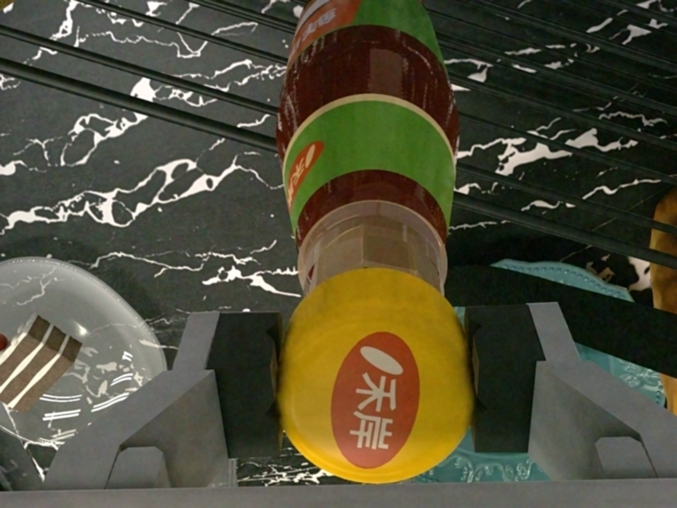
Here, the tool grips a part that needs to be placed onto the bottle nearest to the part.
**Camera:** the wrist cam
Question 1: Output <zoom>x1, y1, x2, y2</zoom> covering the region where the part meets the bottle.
<zoom>160, 150, 500, 490</zoom>
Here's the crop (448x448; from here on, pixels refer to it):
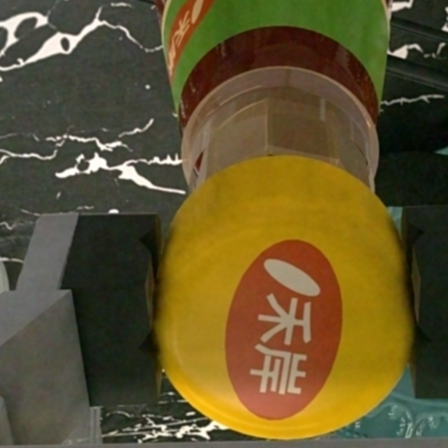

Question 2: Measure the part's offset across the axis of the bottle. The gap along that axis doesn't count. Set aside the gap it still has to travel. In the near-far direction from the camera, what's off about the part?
It's too near the camera.

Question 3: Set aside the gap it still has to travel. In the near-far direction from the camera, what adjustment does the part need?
Move it farther from the camera.

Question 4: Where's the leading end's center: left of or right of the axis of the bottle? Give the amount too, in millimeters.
left, 0.2 mm

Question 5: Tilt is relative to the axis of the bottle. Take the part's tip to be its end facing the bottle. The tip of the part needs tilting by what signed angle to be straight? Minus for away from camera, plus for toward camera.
+11.9°
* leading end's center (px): [282, 268]
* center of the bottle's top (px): [282, 223]
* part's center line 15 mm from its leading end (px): [283, 323]
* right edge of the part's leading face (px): [404, 264]
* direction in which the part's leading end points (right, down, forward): [0.03, -0.31, 0.95]

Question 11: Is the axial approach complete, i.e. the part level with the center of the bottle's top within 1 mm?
no
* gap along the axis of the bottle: 13.0 mm
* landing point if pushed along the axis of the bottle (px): [280, 211]
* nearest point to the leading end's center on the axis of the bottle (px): [284, 280]
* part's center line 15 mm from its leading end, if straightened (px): [285, 346]
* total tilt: 11.9°
